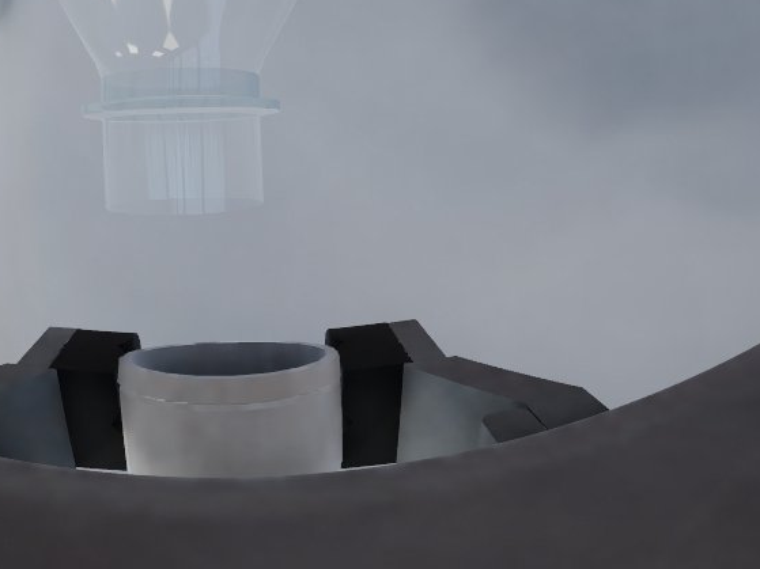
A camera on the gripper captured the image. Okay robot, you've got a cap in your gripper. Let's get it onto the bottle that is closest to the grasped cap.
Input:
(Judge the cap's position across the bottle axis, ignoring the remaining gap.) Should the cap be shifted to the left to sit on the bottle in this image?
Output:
Yes

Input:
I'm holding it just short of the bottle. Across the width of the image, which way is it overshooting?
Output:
To the right.

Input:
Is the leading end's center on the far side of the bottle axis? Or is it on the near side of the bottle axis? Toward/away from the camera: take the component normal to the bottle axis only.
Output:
Near side

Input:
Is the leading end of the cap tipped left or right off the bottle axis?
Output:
Right

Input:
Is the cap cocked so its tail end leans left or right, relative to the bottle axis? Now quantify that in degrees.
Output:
2° left

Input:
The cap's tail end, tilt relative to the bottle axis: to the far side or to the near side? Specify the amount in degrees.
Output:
12° to the near side
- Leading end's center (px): (228, 356)
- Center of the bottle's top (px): (181, 118)
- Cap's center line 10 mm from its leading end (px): (232, 421)
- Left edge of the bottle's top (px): (84, 120)
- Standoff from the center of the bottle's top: 35.2 mm
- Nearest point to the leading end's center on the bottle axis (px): (192, 323)
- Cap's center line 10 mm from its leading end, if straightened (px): (232, 415)
